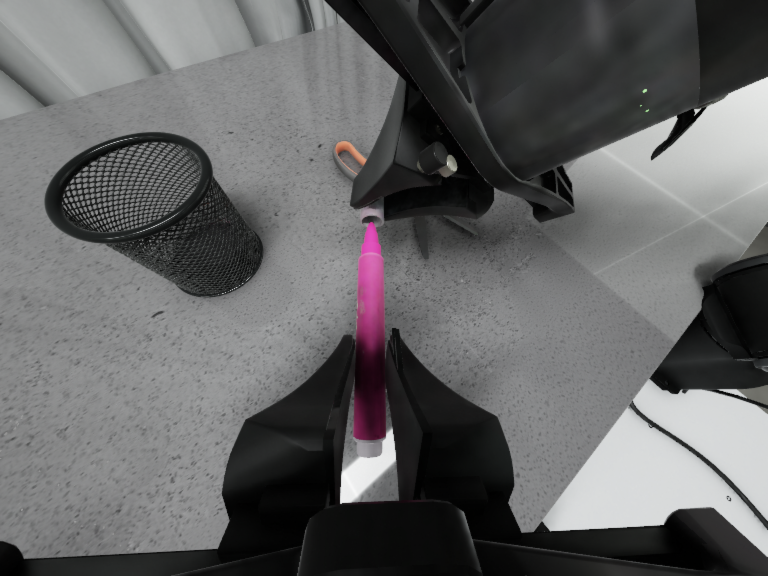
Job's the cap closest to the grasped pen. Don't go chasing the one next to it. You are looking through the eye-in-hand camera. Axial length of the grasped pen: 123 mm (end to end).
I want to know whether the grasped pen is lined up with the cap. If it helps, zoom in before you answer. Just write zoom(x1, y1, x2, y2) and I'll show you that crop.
zoom(310, 180, 410, 280)
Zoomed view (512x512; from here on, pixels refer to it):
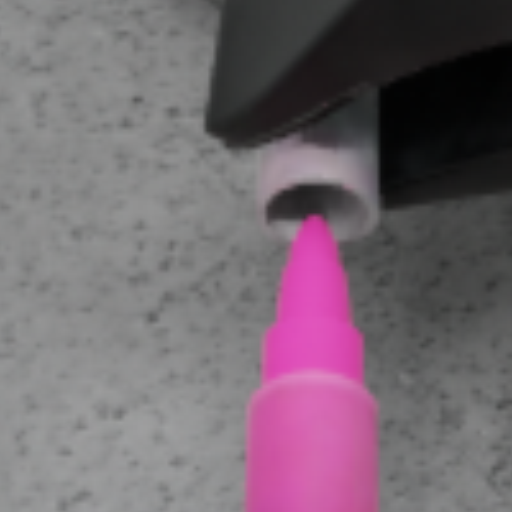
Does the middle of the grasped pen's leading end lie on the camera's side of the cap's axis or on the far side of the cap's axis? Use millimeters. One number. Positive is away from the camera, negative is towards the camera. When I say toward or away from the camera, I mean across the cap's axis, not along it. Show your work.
Leading end at (314, 217), cap at (316, 214)
Gap along the axis ≈ 0.6 mm
Pushed straight in, it lands at (314, 213)
Its miss has a component of 1.4 px towards the camera
Scale that way ≈ 4.98 px/mm
Offset = 1.4 / 4.98 = 0.3 mm
Final answer: -0.3
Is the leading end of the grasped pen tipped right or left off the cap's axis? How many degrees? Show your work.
Leading end at (314, 217)
30 mm back along its center line: (312, 441)
If it were straight, that would be at (314, 440)
The difference has a component of 1.5 px left
At about 8.85 px/mm, that's 1.5 / 8.85 = 0.2 mm
Its tail end leans asin(0.2 / 30) = 0° that way
Final answer: 0°
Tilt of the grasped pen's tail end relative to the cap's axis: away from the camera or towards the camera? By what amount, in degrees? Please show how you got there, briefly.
Leading end at (314, 217)
30 mm back along its center line: (312, 441)
If it were straight, that would be at (314, 440)
The difference has a component of 1.0 px away from the camera
At about 3.87 px/mm, that's 1.0 / 3.87 = 0.3 mm
Its tail end leans asin(0.3 / 30) = 1° that way, so its leading end points towards the camera
Final answer: away, 1°
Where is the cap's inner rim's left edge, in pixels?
(264, 214)
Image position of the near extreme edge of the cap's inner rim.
(316, 182)
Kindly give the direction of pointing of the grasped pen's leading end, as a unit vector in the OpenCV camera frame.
[-0.01, -0.94, 0.35]
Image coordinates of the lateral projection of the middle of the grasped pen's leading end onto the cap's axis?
(316, 219)
